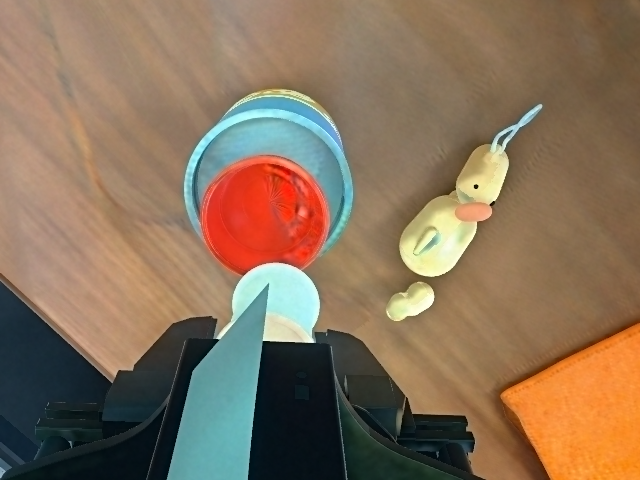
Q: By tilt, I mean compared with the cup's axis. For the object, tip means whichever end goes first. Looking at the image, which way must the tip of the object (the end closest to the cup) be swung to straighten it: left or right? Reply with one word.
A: left
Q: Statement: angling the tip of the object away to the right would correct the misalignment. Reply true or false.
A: false
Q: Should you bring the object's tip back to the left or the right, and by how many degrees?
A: The left, 2°
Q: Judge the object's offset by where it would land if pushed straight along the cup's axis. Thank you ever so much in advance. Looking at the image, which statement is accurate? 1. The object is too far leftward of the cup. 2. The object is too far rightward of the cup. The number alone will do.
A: 2
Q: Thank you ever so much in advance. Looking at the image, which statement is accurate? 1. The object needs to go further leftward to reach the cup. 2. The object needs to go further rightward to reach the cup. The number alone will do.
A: 1
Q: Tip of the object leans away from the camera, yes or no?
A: Yes
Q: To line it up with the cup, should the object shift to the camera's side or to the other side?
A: the camera's side
